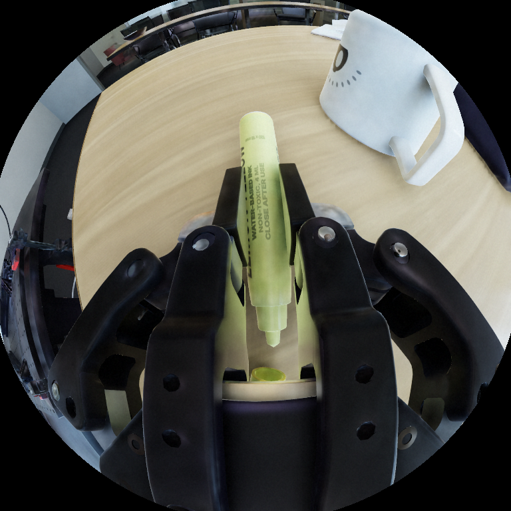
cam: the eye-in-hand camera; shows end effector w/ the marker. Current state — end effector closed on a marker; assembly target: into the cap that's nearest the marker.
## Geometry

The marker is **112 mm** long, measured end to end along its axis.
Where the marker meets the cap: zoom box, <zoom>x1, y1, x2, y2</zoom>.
<zoom>180, 270, 330, 420</zoom>
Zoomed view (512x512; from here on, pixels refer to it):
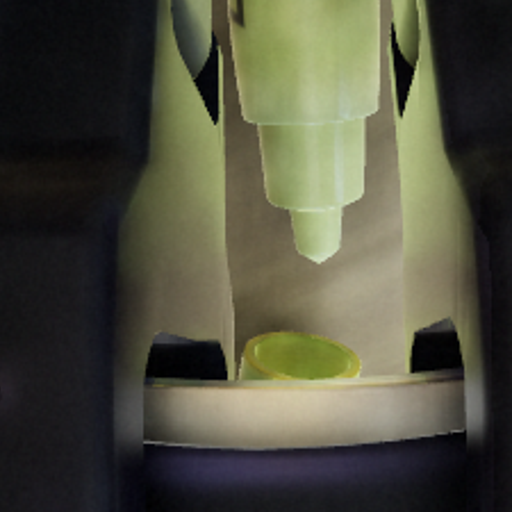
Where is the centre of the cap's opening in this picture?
[302, 356]
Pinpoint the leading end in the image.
[318, 263]
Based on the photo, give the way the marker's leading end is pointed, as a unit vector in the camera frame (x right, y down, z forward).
[0.07, 0.99, -0.11]
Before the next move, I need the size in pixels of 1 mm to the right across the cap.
7.5
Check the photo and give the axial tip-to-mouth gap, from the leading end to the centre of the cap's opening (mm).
15.0
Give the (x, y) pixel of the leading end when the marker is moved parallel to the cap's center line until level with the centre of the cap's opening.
[299, 366]
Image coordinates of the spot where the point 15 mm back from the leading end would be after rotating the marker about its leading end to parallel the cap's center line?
[338, 147]
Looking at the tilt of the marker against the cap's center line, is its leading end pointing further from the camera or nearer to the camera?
further
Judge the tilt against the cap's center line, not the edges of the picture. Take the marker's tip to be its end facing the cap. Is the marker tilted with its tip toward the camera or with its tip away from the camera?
It's tilted 4.4° with its tip away from the camera.
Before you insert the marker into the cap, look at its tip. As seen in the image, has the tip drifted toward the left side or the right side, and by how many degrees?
The right side, 11.5 degrees
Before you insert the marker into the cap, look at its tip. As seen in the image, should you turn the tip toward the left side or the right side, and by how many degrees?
The left side, 11.5 degrees
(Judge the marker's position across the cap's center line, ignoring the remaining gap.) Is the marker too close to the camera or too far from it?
Too close
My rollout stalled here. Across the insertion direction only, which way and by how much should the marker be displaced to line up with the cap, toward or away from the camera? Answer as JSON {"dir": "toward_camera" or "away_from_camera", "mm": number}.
{"dir": "away_from_camera", "mm": 3.3}
